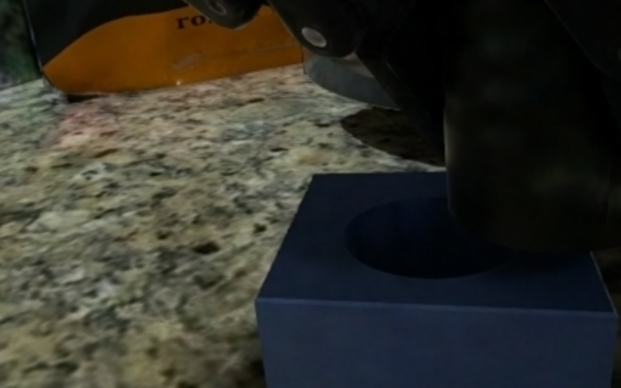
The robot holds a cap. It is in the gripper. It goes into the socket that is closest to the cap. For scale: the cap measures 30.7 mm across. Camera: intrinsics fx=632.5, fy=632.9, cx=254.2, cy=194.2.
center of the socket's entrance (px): (429, 233)
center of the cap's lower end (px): (549, 201)
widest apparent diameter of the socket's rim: 179 px
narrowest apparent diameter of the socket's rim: 81 px
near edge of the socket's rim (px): (421, 278)
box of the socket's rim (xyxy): [343, 197, 522, 278]
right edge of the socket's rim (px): (522, 236)
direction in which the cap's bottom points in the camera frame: [0.17, 0.89, 0.43]
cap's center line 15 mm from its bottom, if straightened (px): (555, 109)
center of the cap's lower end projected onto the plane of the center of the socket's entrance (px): (546, 256)

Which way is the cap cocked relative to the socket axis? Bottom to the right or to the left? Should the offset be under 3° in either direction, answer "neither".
neither

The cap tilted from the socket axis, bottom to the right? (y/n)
yes

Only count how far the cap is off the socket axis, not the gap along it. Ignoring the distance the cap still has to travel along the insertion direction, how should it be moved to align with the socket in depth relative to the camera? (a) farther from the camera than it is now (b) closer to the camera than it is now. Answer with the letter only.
a

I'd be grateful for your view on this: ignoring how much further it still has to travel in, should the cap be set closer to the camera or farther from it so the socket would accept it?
farther

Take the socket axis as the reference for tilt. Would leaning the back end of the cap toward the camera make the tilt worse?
Yes
